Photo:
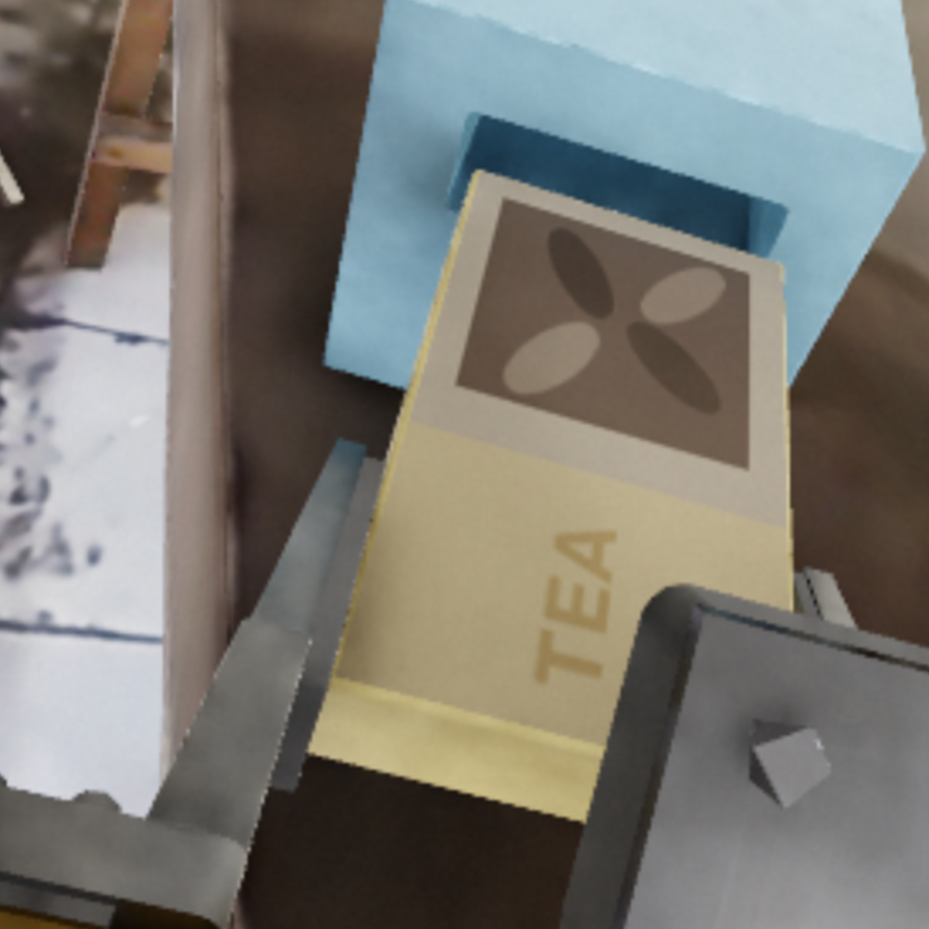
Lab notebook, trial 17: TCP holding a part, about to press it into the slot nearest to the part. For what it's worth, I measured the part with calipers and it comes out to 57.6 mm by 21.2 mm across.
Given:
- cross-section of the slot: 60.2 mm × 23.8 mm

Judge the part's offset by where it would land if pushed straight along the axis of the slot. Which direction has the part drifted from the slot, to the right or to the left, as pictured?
It has drifted to the right.
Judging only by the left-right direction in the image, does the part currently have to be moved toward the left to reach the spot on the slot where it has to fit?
Yes
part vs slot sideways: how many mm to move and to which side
1.8 mm, left
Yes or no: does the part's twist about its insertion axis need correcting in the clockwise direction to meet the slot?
No
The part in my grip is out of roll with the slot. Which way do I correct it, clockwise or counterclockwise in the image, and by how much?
Counterclockwise, by 3°.
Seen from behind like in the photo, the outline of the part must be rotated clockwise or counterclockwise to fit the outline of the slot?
counterclockwise
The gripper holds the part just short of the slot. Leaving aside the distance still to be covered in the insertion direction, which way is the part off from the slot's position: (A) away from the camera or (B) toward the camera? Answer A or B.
A
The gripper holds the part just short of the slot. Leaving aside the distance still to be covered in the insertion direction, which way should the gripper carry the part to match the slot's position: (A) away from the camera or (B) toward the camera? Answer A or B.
B
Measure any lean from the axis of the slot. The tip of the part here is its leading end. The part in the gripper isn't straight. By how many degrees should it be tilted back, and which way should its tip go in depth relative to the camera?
3°, tip away from the camera
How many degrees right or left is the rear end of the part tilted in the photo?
2° right.
